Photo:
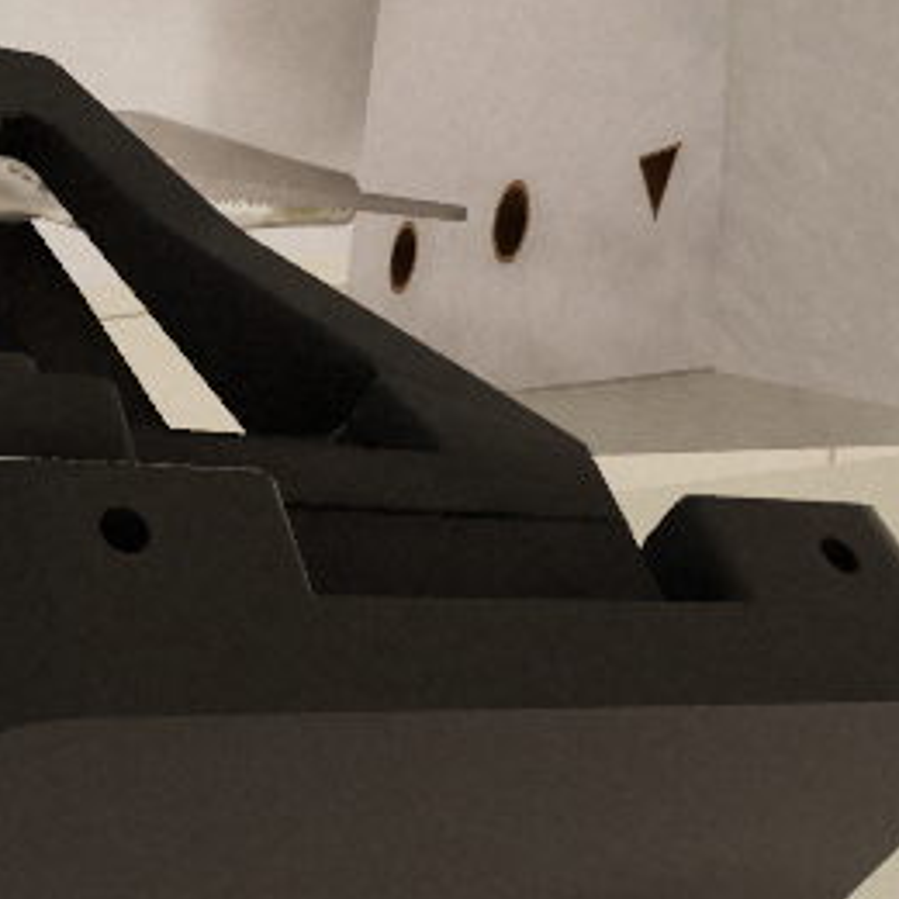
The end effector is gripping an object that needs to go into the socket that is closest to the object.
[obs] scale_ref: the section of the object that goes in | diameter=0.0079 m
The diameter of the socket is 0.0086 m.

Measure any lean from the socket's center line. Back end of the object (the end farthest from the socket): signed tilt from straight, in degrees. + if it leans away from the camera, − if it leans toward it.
-15°
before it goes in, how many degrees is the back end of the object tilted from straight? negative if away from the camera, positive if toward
+15°
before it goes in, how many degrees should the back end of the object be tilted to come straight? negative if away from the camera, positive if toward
-15°
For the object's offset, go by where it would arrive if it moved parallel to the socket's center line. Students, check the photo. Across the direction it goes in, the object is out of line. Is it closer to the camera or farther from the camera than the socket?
Farther
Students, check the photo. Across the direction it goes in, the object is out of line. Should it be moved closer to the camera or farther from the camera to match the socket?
Closer
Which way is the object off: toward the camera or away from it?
Away from the camera, 3.6 mm.
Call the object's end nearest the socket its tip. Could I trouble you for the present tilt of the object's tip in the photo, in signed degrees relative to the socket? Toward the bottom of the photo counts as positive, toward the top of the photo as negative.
-4°
